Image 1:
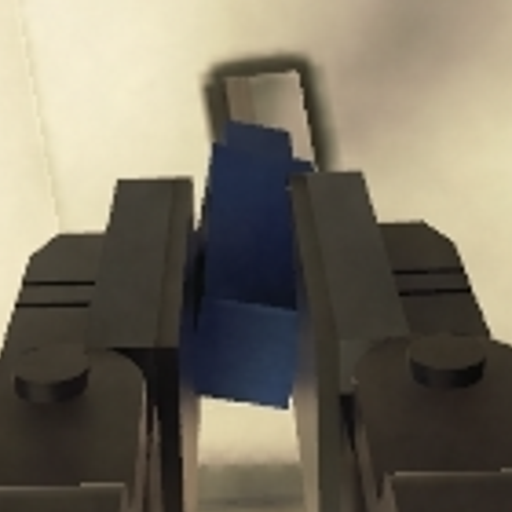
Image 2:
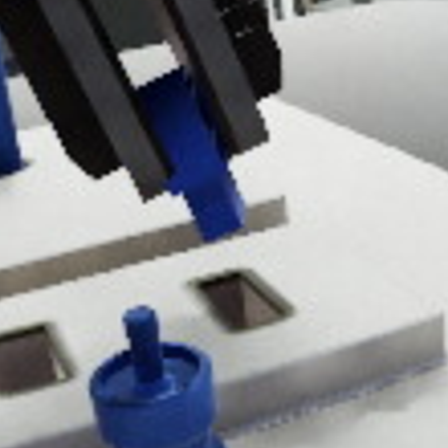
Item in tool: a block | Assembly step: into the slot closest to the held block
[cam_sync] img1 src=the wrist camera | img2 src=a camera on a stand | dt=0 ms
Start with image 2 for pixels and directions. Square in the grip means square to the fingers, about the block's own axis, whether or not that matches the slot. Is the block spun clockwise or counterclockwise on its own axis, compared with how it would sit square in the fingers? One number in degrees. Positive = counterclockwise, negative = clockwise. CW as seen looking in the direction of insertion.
-11
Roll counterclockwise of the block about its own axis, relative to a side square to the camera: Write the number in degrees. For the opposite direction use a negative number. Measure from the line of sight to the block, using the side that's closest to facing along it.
-8
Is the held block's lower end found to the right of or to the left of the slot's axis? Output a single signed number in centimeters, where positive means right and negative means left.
0.00
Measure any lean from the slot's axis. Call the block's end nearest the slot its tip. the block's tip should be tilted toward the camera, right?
no
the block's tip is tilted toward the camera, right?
yes
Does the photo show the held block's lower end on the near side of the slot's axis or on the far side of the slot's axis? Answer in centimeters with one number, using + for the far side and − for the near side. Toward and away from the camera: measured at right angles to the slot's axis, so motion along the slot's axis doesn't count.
0.03
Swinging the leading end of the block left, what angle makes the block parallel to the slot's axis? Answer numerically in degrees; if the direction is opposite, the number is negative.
17
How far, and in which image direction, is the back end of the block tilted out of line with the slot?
17° to the left
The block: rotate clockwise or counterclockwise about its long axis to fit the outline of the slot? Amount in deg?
Counterclockwise, 20 degrees
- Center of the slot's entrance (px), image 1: (275, 169)
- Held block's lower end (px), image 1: (242, 206)
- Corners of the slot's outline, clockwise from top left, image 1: (221, 81), (300, 72), (330, 256), (251, 263)
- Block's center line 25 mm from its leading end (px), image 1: (247, 346)
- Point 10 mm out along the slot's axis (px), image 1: (251, 194)
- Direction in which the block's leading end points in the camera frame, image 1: [0.00, -0.35, 0.94]
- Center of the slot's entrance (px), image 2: (237, 298)
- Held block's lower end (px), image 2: (226, 222)
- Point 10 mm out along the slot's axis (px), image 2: (230, 242)
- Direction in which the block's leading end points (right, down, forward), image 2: [0.43, 0.89, 0.17]
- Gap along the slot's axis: 1.33 cm
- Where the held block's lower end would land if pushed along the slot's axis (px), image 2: (237, 297)
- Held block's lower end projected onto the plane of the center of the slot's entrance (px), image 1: (275, 171)
